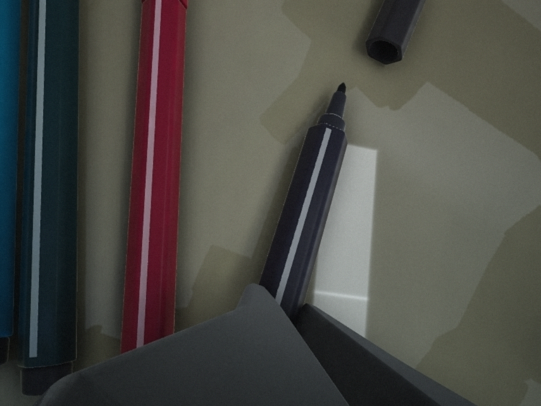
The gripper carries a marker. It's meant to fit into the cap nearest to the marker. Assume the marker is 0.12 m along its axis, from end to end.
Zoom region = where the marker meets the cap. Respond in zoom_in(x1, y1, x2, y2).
zoom_in(230, 0, 440, 210)
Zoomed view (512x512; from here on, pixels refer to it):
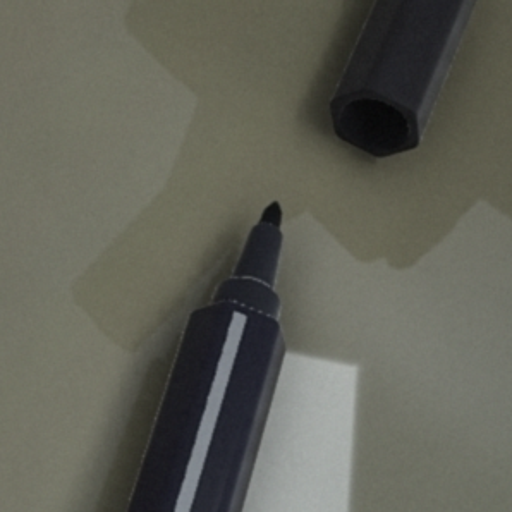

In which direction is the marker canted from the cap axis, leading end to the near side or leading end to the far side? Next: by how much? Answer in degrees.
5 degrees to the far side

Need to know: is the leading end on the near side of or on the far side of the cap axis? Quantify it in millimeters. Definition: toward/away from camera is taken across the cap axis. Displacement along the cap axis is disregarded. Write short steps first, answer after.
Leading end at (276, 201), cap at (373, 125)
Gap along the axis ≈ 15.5 mm
Pushed straight in, it lands at (323, 96)
Its miss has a component of 8.1 px to the near side
Scale that way ≈ 5.89 px/mm
Offset = 8.1 / 5.89 = 1.4 mm
Final answer: 1.4 mm to the near side

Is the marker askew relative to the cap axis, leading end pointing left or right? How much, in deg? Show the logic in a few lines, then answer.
Leading end at (276, 201)
30 mm back along its center line: (208, 430)
If it were straight, that would be at (175, 429)
The difference has a component of 31.7 px right
At about 9.72 px/mm, that's 31.7 / 9.72 = 3.3 mm
Its tail end leans asin(3.3 / 30) = 6° that way, so its leading end points left
Final answer: 6 degrees left

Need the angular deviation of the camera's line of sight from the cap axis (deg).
51

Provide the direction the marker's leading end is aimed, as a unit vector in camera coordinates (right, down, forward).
[0.29, -0.88, 0.38]

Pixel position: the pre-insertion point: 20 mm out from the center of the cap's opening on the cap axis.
(315, 263)
